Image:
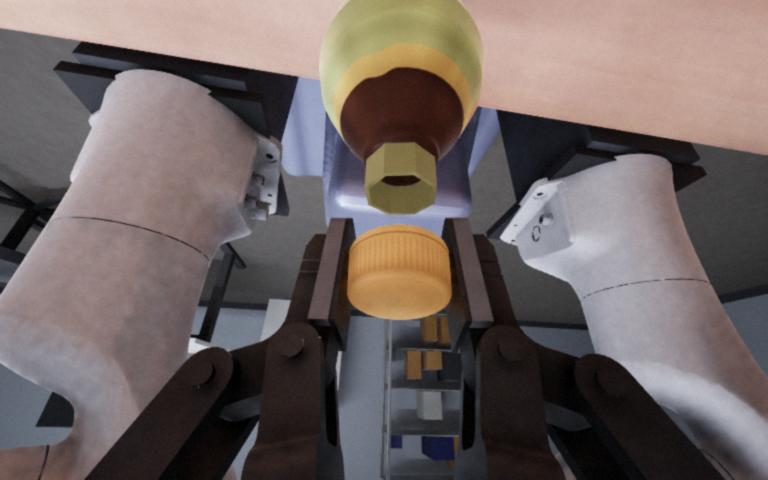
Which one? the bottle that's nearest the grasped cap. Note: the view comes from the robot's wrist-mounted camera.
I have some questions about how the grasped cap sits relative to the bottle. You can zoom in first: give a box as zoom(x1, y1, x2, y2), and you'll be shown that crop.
zoom(290, 80, 500, 290)
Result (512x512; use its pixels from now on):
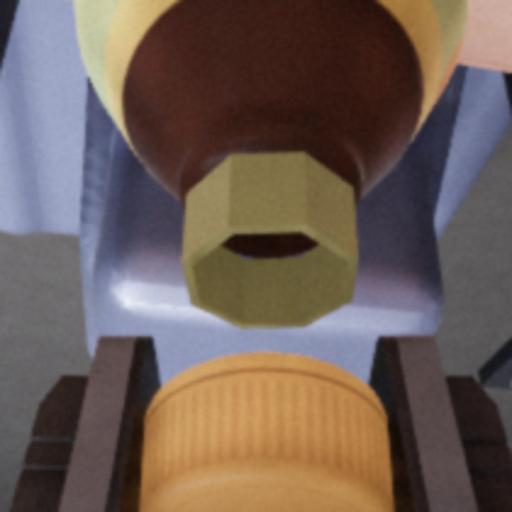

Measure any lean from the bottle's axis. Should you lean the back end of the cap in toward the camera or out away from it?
away

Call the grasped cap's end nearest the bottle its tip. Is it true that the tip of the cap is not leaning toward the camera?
Yes
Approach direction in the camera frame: [0.03, -0.89, 0.46]
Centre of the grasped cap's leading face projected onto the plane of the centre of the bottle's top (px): (265, 290)
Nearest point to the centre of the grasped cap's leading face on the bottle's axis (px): (269, 419)
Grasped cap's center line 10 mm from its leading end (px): (265, 491)
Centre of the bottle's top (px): (269, 282)
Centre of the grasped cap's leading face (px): (264, 425)
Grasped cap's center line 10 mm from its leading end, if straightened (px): (264, 497)
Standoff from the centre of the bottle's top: 21.9 mm
